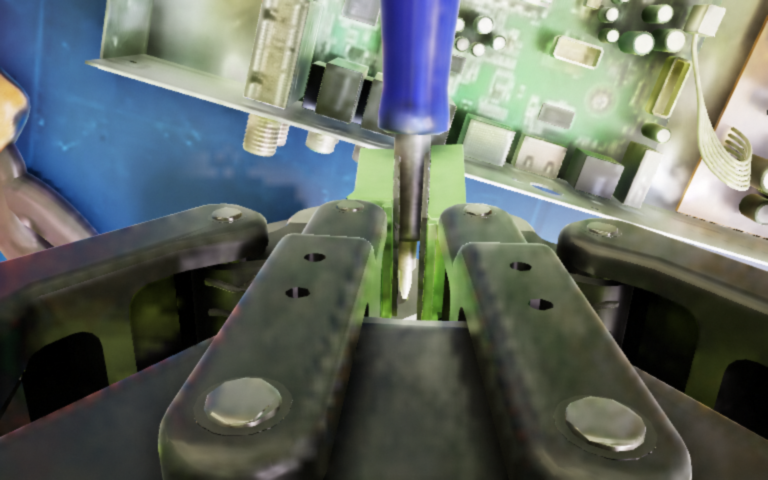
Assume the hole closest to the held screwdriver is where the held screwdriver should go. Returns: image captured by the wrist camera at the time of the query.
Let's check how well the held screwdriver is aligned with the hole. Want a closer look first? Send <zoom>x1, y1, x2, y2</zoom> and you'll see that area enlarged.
<zoom>310, 210, 530, 430</zoom>
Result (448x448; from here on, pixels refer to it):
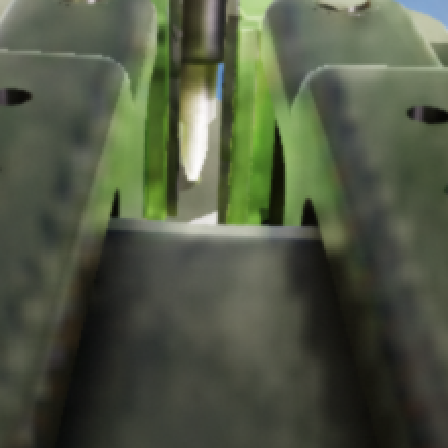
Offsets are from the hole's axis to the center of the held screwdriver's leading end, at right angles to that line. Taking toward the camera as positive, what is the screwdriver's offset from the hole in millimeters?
11 mm
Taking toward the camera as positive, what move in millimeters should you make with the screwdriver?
-11 mm
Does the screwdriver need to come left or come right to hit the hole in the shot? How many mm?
Left, 4 mm
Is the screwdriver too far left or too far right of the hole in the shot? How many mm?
Right, 4 mm
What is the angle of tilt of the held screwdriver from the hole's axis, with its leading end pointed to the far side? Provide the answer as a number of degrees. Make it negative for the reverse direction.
-7
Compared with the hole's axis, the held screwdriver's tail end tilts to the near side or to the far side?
far side
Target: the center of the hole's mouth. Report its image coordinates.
(161, 176)
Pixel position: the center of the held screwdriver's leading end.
(192, 179)
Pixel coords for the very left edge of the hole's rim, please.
(123, 174)
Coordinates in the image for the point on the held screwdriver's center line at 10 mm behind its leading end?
(196, 93)
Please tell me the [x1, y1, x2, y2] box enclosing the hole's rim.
[123, 160, 199, 193]
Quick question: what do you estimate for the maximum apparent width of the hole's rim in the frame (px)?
76
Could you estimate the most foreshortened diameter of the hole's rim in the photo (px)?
32
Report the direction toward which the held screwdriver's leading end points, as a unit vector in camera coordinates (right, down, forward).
[-0.04, 0.97, 0.22]
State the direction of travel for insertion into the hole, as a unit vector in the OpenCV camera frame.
[-0.04, 0.94, 0.34]
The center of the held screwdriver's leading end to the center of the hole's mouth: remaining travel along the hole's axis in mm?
5 mm
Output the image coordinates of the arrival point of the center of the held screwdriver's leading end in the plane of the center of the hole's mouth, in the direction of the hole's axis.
(190, 218)
